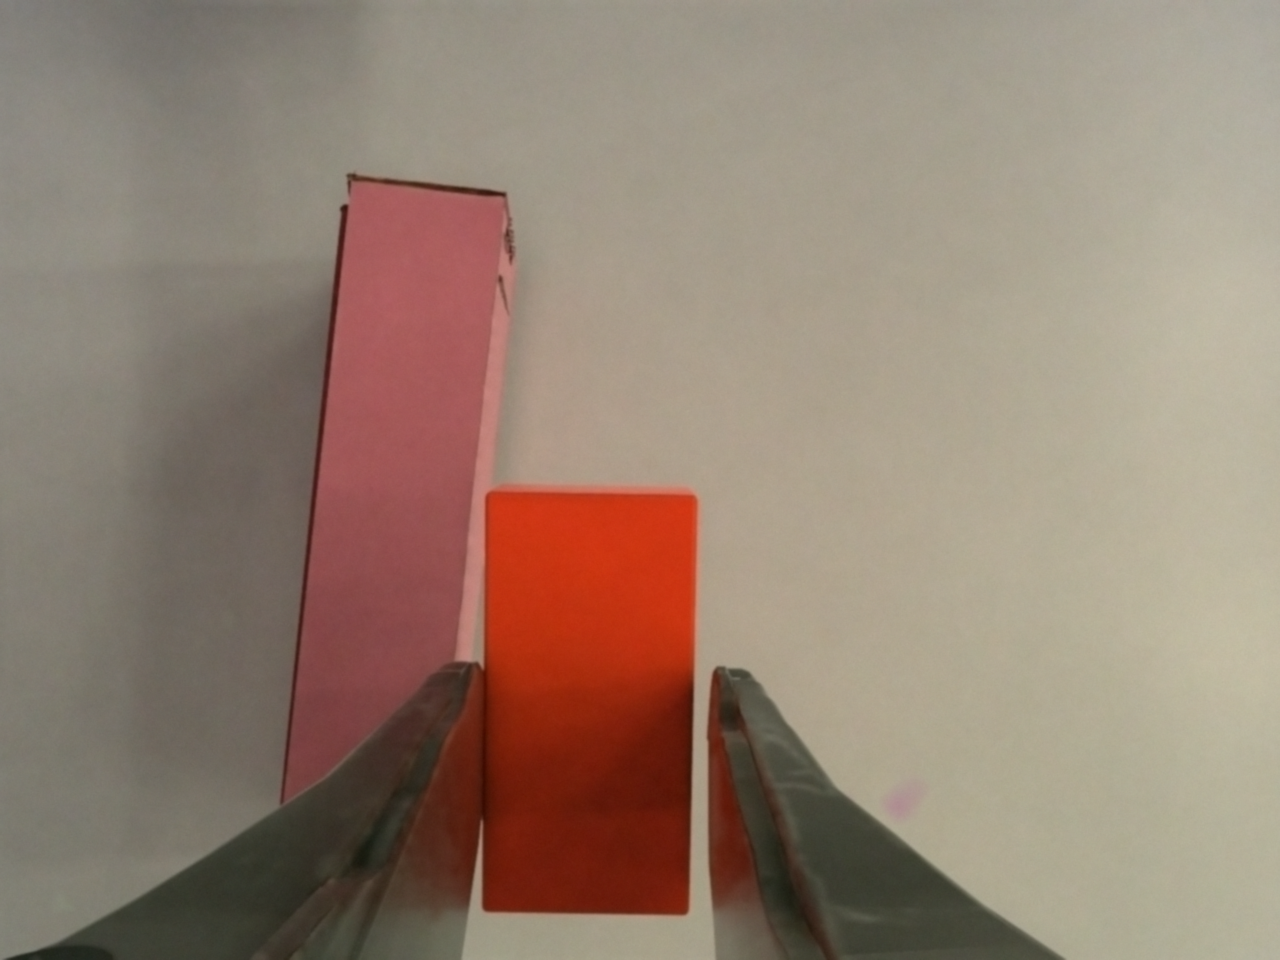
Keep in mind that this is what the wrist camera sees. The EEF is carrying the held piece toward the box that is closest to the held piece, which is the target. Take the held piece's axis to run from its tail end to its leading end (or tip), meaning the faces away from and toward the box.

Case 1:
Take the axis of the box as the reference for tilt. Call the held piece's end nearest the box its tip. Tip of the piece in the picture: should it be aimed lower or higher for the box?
lower

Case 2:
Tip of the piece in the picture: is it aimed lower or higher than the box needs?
higher

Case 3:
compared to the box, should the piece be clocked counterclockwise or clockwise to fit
clockwise

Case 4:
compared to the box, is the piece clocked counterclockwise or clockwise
counterclockwise

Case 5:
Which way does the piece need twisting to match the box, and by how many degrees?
Clockwise, 5°

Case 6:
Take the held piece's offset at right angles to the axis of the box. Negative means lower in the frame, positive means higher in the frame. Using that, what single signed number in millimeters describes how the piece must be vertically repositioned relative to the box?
+9.7 mm

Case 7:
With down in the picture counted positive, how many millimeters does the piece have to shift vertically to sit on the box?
-9.7 mm

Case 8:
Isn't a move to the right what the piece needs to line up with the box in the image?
No

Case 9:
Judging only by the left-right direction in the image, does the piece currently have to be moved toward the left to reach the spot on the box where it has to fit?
Yes

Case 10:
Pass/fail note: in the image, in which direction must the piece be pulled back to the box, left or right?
Left
